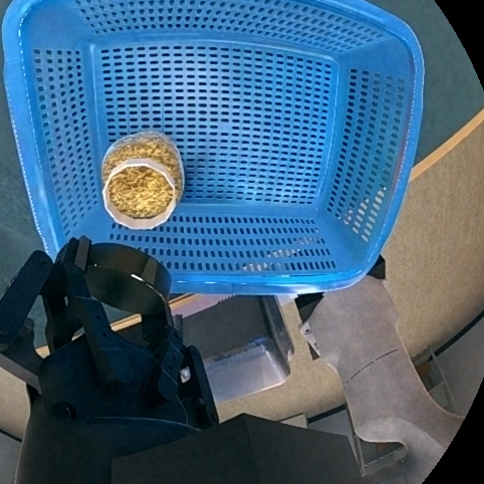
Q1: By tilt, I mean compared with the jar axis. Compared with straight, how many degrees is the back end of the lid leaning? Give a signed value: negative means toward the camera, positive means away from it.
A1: +22°
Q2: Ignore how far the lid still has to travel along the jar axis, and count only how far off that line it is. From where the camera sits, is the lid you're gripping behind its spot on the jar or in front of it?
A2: Behind
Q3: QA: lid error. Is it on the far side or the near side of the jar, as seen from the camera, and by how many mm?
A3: Far side, 30 mm
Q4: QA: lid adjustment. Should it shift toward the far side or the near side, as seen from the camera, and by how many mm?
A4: Near side, 30 mm
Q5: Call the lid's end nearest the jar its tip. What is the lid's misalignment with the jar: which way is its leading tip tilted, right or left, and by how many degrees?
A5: Right, 9 degrees
